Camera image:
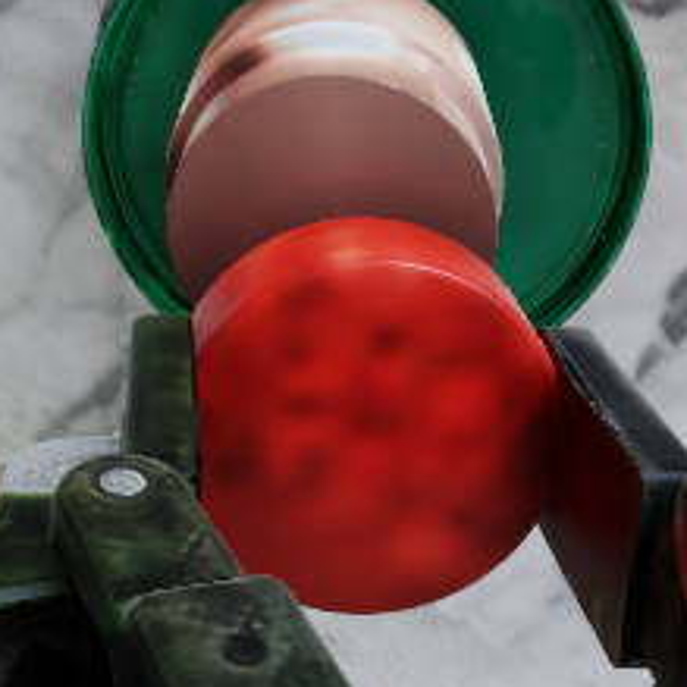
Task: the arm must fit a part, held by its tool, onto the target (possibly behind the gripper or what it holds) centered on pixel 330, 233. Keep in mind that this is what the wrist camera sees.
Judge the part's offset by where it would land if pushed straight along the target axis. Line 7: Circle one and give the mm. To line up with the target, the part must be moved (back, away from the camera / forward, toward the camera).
Forward, toward the camera, 17.8 mm

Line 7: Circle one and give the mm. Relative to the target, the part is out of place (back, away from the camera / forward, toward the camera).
Back, away from the camera, 17.8 mm

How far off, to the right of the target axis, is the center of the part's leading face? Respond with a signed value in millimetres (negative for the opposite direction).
3.2

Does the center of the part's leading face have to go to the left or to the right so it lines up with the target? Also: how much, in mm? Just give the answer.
Left, 3.2 mm

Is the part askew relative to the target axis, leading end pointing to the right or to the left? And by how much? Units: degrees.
Left, 7°

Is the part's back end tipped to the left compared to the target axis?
No
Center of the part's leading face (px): (355, 389)
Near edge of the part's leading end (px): (357, 215)
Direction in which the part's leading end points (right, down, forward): [-0.05, -0.26, 0.96]
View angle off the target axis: 23°
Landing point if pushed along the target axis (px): (355, 366)
